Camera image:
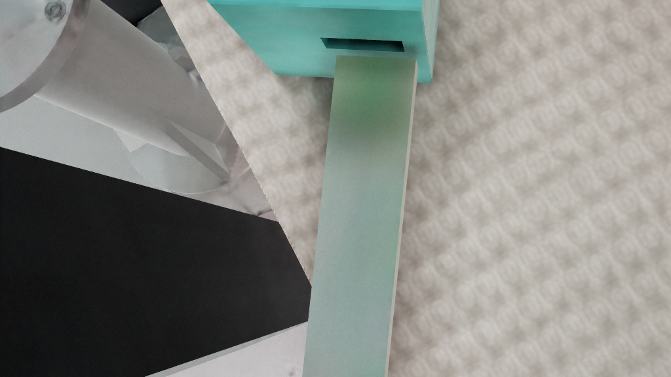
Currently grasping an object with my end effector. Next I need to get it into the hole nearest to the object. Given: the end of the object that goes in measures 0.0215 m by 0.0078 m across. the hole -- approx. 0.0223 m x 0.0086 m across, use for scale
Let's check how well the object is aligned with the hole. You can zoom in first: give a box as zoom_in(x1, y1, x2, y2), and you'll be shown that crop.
zoom_in(260, 0, 590, 330)
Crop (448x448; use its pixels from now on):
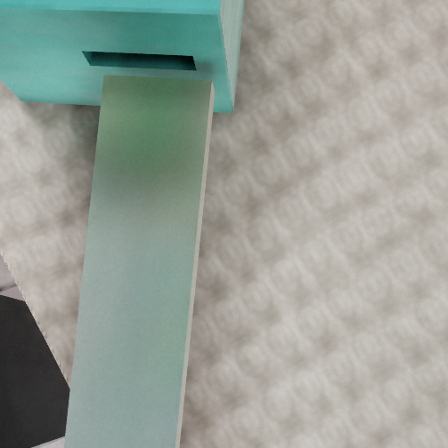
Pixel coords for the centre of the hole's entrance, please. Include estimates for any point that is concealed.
(139, 60)
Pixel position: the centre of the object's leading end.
(159, 83)
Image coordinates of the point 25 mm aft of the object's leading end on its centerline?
(147, 205)
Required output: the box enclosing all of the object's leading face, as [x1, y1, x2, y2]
[103, 74, 214, 91]
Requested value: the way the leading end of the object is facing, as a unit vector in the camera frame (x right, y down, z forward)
[0.11, -0.99, 0.10]
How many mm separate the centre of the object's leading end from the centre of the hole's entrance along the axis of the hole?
4.2 mm
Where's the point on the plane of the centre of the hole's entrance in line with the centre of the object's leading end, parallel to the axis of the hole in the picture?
(162, 62)
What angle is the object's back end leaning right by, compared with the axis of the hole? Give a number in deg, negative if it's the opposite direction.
0
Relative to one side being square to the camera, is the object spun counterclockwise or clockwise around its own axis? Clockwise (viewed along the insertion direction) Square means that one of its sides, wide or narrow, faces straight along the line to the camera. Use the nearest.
counterclockwise
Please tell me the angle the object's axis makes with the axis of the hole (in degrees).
0 degrees
